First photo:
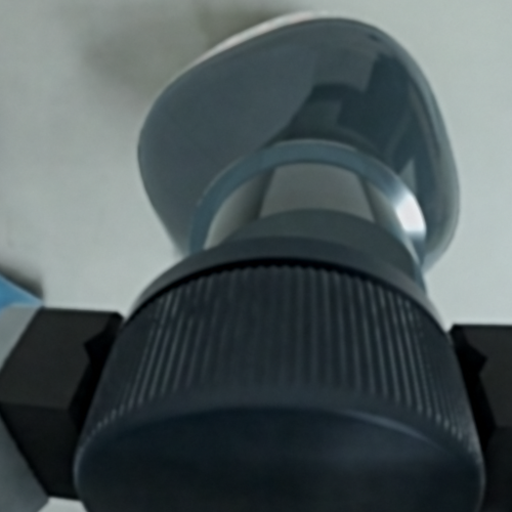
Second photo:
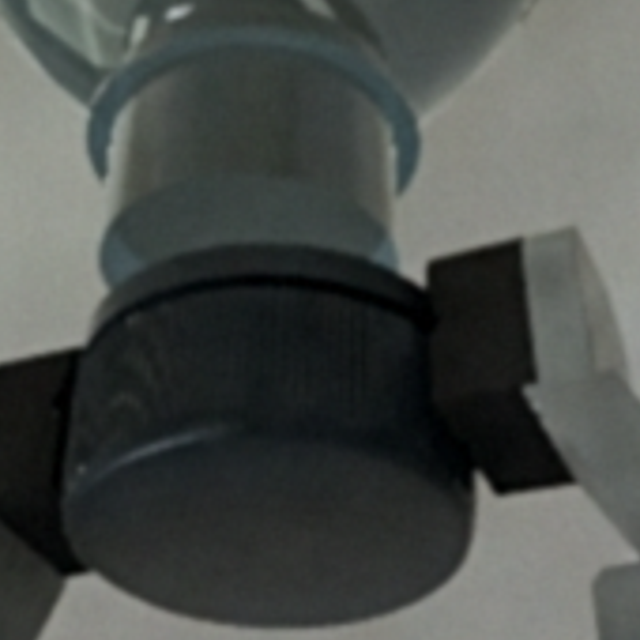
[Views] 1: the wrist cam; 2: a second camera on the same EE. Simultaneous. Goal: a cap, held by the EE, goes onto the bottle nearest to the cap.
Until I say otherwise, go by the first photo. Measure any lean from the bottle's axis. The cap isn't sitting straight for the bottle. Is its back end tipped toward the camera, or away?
Away

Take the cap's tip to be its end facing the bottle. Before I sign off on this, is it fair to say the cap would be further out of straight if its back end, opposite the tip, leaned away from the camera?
Yes

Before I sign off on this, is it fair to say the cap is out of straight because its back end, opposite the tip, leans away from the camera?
Yes

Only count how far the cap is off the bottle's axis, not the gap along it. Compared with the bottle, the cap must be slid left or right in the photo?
Right

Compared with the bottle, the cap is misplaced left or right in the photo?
Left
